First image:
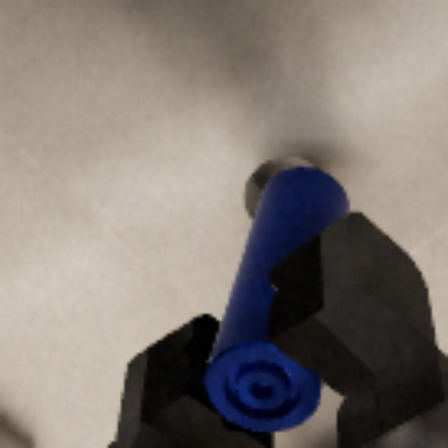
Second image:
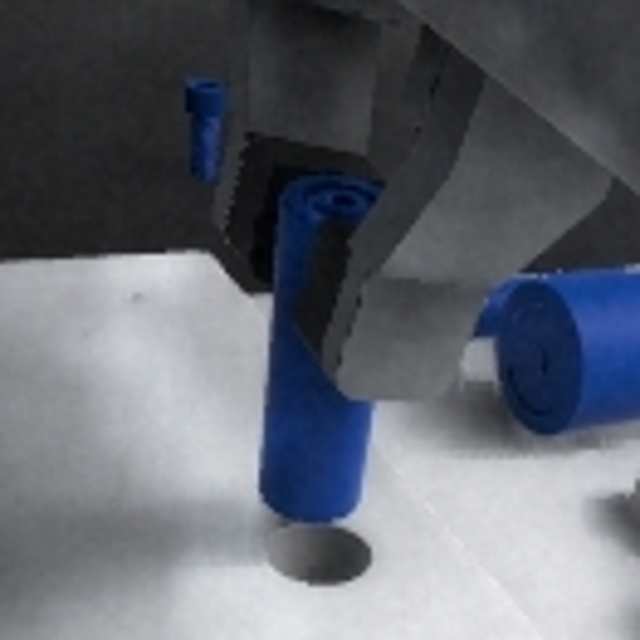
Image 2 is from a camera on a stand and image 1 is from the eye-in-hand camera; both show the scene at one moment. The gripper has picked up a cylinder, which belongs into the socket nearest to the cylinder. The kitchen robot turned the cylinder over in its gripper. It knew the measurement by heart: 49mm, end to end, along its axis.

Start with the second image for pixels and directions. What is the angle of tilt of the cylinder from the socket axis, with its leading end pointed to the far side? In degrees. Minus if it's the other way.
+5.5

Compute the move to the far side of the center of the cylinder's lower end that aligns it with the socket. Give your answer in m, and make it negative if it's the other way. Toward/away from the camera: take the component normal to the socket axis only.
-0.004

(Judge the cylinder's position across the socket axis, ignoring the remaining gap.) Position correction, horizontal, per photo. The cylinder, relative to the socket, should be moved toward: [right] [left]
Right

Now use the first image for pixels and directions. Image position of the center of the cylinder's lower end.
(305,205)

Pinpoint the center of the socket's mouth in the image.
(288,198)

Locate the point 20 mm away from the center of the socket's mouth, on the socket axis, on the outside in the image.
(283,253)

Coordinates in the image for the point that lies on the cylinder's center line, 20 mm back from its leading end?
(290,268)

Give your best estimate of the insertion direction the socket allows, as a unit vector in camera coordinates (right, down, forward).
[0.05, -0.47, 0.88]

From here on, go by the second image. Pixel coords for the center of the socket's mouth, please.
(318,552)

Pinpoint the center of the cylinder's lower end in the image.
(309,492)

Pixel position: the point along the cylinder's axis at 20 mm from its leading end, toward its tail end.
(321,387)

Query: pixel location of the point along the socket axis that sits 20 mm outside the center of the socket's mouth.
(329,444)

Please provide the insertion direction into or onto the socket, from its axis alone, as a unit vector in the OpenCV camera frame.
[-0.17, 0.80, 0.58]

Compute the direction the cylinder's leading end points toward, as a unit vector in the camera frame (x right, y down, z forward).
[-0.19, 0.74, 0.65]

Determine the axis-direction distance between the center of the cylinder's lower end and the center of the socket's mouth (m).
0.008

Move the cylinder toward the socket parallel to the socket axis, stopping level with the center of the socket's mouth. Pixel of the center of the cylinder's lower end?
(306,536)

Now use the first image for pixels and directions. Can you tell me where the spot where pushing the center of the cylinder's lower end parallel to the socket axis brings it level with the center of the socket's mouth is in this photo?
(306,183)
